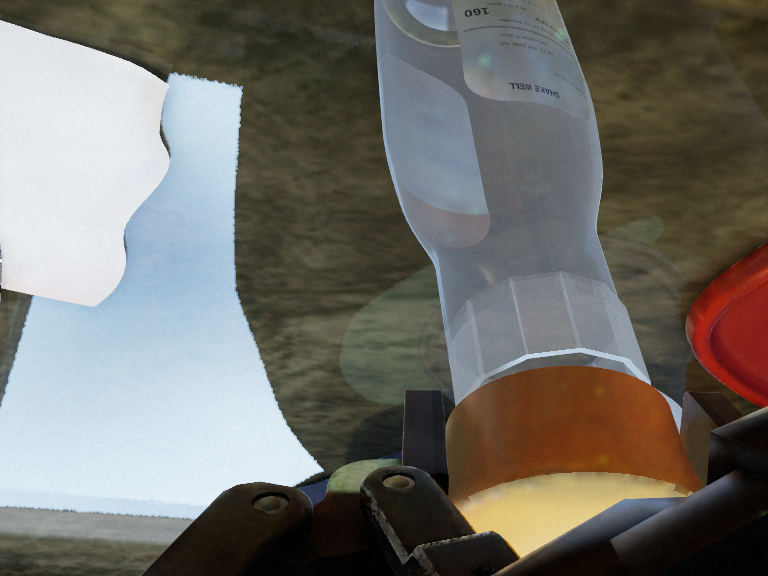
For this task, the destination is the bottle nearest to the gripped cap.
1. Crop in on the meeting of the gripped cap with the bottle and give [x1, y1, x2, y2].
[390, 170, 760, 540]
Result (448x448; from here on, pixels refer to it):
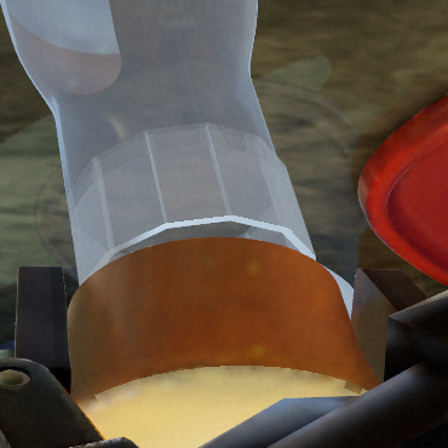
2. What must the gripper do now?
Tilt the gripped cap's tail end 5° to the right, pivoting on its leading end. Move the gripped cap 1.7 mm further from the camera. Then guide it straight on.
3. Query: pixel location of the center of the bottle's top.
(197, 288)
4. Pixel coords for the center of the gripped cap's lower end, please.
(202, 314)
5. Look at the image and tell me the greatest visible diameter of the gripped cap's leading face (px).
275
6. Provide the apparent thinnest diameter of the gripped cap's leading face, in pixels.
142
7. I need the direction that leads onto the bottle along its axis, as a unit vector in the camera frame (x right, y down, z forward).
[-0.05, -0.74, 0.67]
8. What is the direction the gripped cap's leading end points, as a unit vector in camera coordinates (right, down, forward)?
[0.03, -0.76, 0.66]
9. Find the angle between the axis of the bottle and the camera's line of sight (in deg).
57
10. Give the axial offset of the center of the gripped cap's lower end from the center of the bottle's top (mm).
6.3
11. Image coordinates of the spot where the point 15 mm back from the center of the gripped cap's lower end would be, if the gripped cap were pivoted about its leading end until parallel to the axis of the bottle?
(221, 396)
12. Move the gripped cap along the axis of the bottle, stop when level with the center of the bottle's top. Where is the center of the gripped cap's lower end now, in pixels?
(195, 283)
